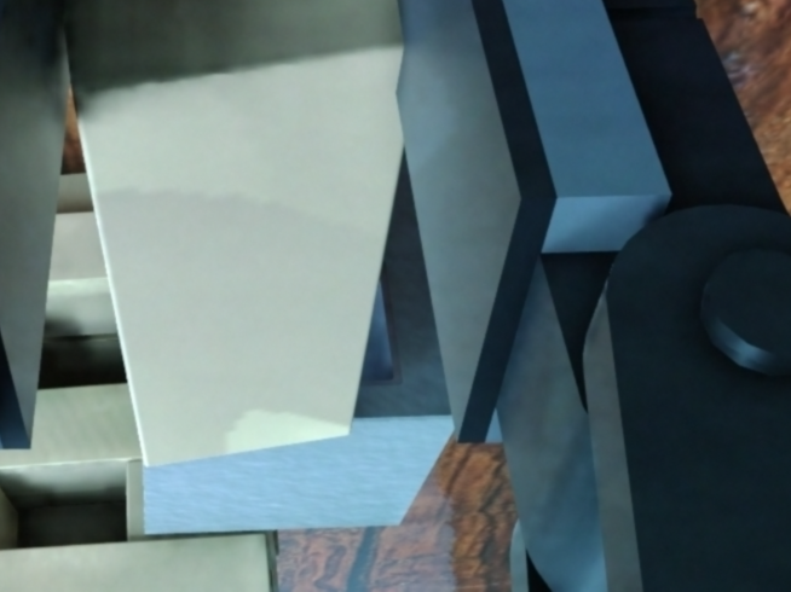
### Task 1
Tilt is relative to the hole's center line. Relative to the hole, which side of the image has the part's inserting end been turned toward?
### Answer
Right
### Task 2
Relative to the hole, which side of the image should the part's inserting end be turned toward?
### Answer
Left
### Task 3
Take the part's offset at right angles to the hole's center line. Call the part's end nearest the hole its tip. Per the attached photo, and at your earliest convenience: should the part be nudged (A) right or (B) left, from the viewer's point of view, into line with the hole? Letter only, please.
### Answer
A
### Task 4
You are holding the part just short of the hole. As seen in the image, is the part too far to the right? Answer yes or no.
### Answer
No
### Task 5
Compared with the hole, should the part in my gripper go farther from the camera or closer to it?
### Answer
It should go farther from the camera.
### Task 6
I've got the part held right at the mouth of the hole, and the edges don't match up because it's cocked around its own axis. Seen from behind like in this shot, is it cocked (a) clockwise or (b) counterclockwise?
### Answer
b
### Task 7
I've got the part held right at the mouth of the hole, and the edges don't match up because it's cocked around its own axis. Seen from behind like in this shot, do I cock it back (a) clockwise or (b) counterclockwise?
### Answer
a
